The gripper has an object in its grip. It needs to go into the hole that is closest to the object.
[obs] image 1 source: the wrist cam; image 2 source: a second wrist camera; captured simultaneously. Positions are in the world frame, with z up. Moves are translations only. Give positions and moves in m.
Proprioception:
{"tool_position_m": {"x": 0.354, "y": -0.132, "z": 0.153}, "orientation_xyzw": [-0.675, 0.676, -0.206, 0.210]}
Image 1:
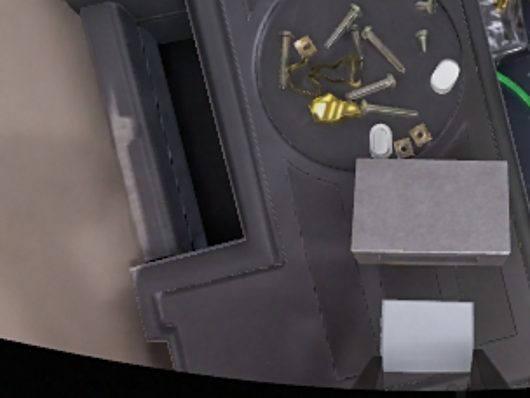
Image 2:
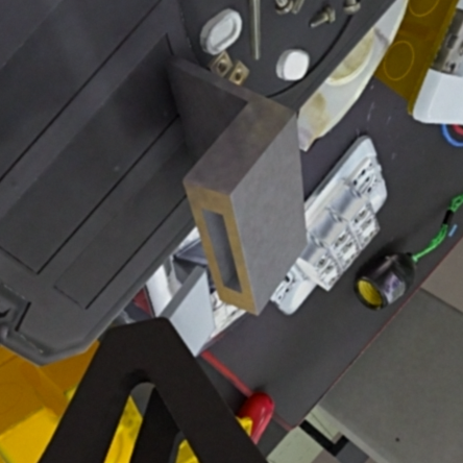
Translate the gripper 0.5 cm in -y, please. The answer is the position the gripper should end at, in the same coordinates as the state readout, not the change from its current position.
{"x": 0.354, "y": -0.137, "z": 0.153}

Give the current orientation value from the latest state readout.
[-0.675, 0.676, -0.206, 0.210]
